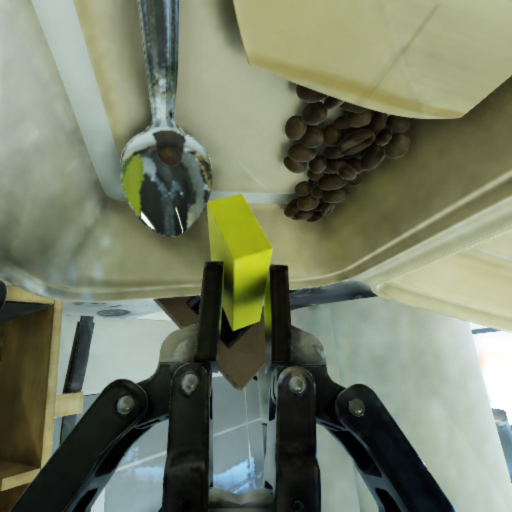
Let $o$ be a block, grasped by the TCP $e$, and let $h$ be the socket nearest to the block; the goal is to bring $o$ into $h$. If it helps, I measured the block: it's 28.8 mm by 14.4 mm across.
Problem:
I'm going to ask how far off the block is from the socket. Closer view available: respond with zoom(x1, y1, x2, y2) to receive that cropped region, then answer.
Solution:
zoom(130, 180, 350, 400)
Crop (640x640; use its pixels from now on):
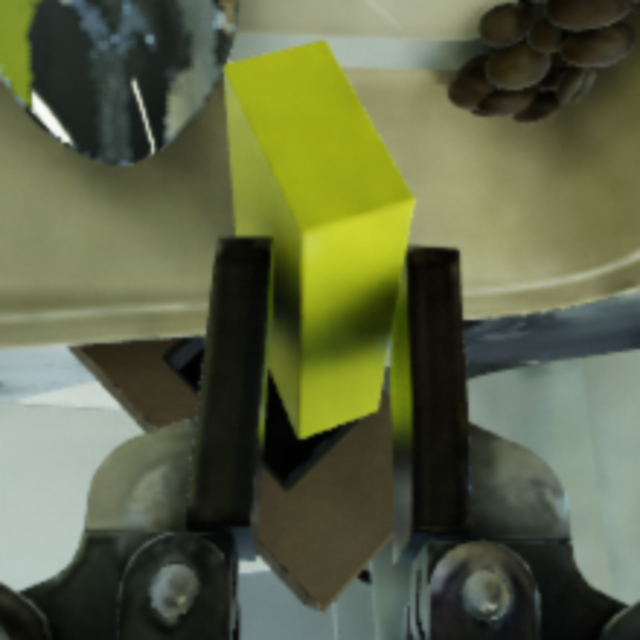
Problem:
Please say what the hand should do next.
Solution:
Tilt the block's rear end 7° to the right and 17° toward the bottom of the picture, pivoting on its leading end. Twist it 24° anticlockwise, as seen from its rear end. Move the block 5 mm to the left. Then guide it straight in.
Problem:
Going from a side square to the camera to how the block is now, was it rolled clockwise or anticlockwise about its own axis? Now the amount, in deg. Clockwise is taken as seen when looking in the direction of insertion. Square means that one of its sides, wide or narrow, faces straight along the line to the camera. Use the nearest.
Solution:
23° anticlockwise
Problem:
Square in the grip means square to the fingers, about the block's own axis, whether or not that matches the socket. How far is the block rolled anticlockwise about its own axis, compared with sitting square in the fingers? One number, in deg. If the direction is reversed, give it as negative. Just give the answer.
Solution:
23
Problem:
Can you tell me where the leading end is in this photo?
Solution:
(307, 353)
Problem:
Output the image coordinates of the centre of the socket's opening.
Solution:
(261, 388)
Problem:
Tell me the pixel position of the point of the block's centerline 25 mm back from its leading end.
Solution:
(310, 275)
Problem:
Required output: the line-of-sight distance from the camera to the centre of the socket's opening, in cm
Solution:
19.4 cm
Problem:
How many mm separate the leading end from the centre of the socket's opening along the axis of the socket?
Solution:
Unclear when looking along the axis: roughly 26 to 47 mm. A look from the side would settle it.
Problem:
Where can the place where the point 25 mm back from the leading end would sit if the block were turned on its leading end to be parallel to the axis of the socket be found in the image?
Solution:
(330, 321)
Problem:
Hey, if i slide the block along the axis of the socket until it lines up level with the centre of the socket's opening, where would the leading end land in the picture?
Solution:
(287, 381)
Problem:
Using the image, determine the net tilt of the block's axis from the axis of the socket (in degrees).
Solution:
18
